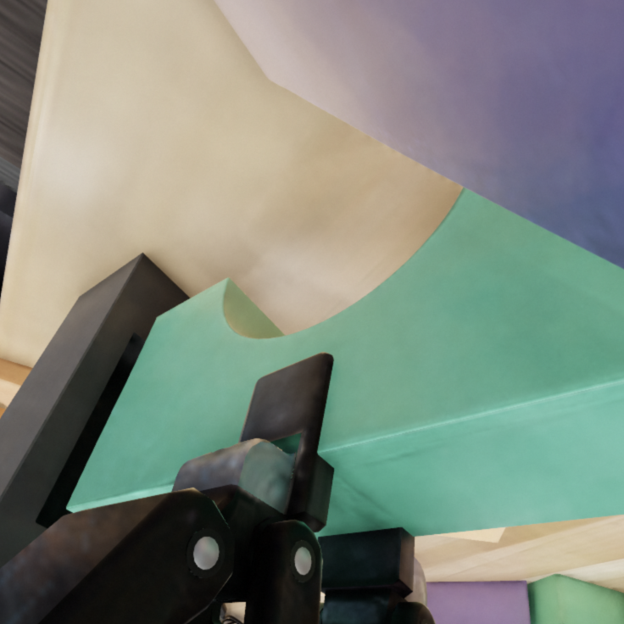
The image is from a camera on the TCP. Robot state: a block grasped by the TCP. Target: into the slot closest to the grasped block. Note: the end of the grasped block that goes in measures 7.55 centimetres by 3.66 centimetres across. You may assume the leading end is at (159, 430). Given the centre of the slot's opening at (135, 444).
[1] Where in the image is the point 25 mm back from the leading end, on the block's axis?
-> (211, 412)
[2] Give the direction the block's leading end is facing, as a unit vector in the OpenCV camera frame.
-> [-0.78, 0.24, 0.58]
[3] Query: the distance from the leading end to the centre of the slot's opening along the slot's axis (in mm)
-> 12.1 mm
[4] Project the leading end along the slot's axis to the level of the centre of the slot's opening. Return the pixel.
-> (138, 437)
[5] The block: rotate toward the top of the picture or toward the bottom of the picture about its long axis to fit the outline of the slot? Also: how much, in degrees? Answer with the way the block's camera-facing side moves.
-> Up, 1°
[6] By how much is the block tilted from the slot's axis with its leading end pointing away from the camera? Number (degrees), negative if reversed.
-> 0
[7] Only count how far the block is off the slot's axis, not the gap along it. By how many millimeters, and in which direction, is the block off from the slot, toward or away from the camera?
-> 1.9 mm away from the camera
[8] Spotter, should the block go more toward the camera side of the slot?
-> Yes
